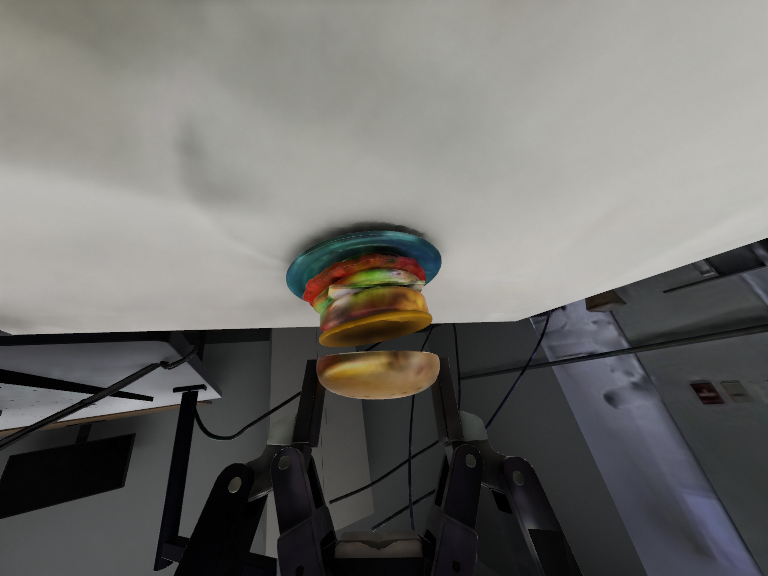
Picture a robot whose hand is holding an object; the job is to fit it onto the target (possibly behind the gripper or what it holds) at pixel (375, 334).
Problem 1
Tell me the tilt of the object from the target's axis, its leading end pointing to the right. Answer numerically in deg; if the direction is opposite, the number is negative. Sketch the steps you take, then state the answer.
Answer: Leading end at (378, 356)
20 mm back along its center line: (379, 395)
If it were straight, that would be at (384, 394)
The difference has a component of 5.0 px to the left
At about 1.85 px/mm, that's 5.0 / 1.85 = 2.7 mm
Its tail end leans asin(2.7 / 20) = 8° that way, so its leading end points to the right
Answer: 8

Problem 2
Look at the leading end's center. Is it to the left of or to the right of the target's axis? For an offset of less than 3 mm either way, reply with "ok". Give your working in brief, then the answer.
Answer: Leading end at (378, 356), target at (375, 334)
Gap along the axis ≈ 13.8 mm
Pushed straight on, it lands at (375, 333)
Its miss has a component of 0.1 px to the left
Scale that way ≈ 1.65 px/mm
Offset = 0.1 / 1.65 = 0.1 mm
Answer: ok

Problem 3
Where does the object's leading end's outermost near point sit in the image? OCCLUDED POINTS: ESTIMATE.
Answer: (377, 349)

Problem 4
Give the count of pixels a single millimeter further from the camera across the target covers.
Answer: 0.3

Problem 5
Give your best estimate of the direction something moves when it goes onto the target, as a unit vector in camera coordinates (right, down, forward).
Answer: [-0.16, -0.91, 0.39]

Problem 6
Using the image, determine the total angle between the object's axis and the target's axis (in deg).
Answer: 8°
